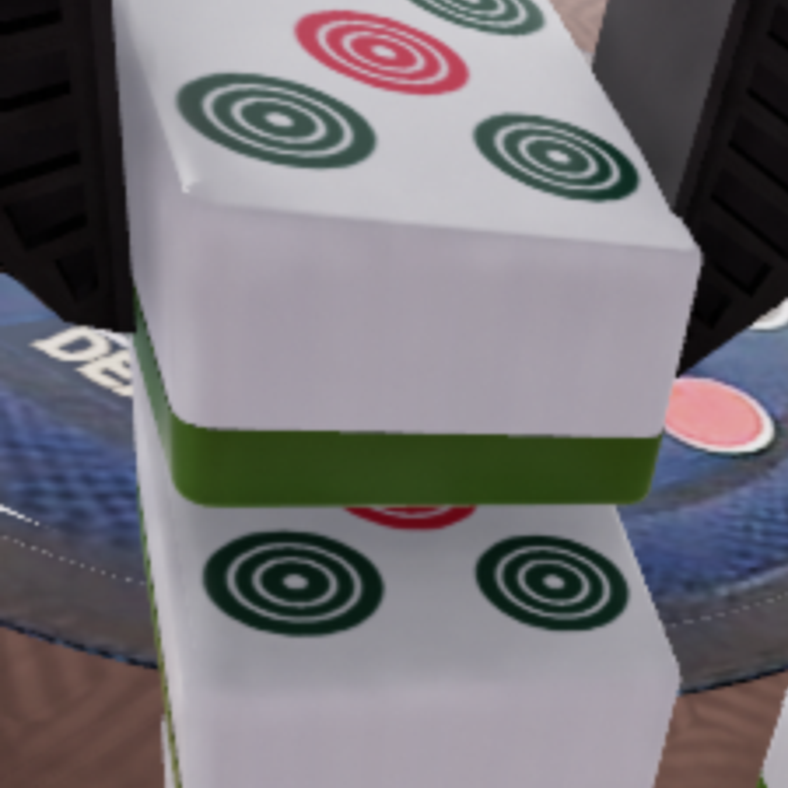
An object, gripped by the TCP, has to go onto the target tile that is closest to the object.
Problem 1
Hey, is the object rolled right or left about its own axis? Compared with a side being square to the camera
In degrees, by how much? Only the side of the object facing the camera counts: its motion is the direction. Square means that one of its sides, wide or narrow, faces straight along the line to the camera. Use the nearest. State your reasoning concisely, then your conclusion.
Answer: Across its lower end, its midline runs from (121, 316) to (568, 342)
Square to the camera, that would run from (121, 285) to (577, 370)
So it's rolled about 14° right
=> Right, 14°
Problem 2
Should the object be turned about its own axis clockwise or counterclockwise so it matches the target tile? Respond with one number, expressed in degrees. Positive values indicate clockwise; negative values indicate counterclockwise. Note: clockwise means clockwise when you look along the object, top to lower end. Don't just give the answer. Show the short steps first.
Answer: Across its lower end, its midline runs from (121, 316) to (568, 342)
Matched to the target tile, that would run from (119, 307) to (572, 350)
So it's rolled about 4° counterclockwise
=> 4
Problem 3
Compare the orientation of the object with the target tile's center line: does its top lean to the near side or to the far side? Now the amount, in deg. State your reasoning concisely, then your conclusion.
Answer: Lower end at (363, 330)
20 mm back along its center line: (378, 113)
If it were straight, that would be at (374, 111)
The difference has a component of 1.4 px to the near side
At about 5.8 px/mm, that's 1.4 / 5.8 = 0.2 mm
Its top leans asin(0.2 / 20) = 1° that way, so its lower end points to the far side
=> Near side, 1°
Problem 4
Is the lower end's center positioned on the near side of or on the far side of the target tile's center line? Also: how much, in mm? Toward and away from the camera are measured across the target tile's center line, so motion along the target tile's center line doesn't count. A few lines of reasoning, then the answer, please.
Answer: Lower end at (363, 330), target tile at (401, 482)
Gap along the axis ≈ 4.1 mm
Pushed straight on, it lands at (361, 369)
Its miss has a component of 105.8 px to the far side
Scale that way ≈ 6.75 px/mm
Offset = 105.8 / 6.75 = 15.7 mm
=> Far side, 15.7 mm
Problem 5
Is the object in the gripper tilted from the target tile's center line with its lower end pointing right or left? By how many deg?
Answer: Left, 1°
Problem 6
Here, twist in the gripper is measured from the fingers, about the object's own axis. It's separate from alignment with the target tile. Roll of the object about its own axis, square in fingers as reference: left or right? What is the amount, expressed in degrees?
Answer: Right, 5°
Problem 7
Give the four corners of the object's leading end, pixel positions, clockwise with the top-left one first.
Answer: (75, 151), (495, 198), (655, 512), (177, 517)
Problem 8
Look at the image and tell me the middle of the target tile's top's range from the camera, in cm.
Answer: 14.3 cm
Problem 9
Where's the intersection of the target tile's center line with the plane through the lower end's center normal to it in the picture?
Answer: (404, 443)
